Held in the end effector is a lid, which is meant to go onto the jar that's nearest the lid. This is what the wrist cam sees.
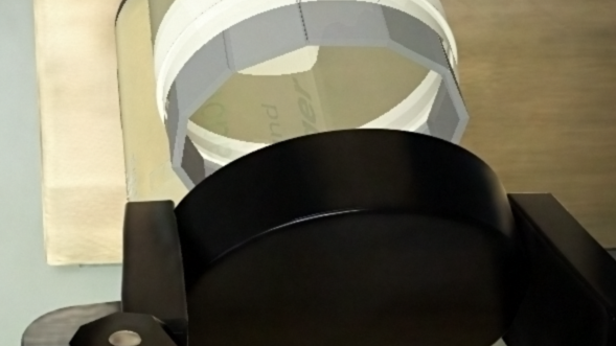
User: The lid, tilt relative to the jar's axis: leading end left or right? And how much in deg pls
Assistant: 0 degrees
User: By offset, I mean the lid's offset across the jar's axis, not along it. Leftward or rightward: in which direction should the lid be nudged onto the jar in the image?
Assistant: Rightward
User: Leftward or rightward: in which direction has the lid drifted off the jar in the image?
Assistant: Leftward
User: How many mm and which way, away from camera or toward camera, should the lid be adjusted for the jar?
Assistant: 6 mm toward the camera.
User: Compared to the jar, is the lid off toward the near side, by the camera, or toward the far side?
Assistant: Toward the far side, 6 mm.
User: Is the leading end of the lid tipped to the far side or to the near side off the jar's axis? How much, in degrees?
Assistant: 0 degrees
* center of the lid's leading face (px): (332, 239)
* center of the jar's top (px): (319, 143)
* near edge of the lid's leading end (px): (308, 131)
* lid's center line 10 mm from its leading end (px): (344, 298)
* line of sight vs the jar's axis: 51 degrees
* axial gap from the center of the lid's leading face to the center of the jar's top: 13 mm
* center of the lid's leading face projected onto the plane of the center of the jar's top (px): (317, 170)
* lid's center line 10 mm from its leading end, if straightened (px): (345, 298)
